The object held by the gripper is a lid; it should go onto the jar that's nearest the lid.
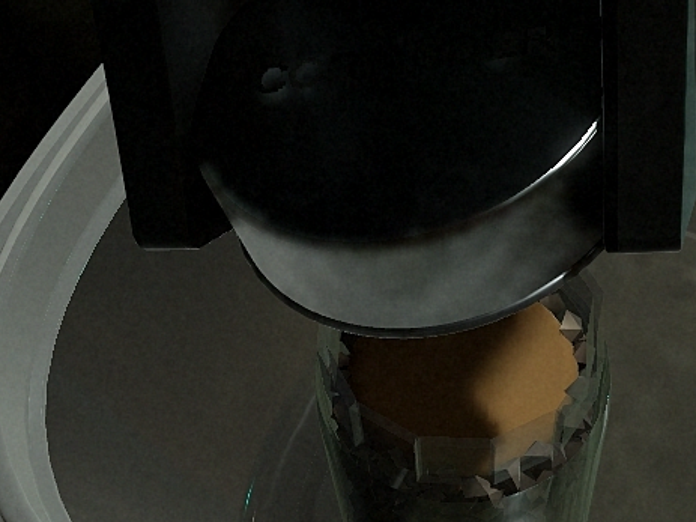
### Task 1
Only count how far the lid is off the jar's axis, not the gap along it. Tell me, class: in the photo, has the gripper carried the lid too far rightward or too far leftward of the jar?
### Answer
It has carried it too far leftward.
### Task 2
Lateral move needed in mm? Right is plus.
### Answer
2.0 mm
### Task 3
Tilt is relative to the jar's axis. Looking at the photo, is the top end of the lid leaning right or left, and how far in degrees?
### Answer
Left, 11°
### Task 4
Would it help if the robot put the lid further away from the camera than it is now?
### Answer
Yes
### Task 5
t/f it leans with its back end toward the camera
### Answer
false
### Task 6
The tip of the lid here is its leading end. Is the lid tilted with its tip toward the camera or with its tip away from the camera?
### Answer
It's tilted 2° with its tip toward the camera.
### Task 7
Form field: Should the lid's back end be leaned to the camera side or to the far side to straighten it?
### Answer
The back end should be leaned 2° to the camera side.
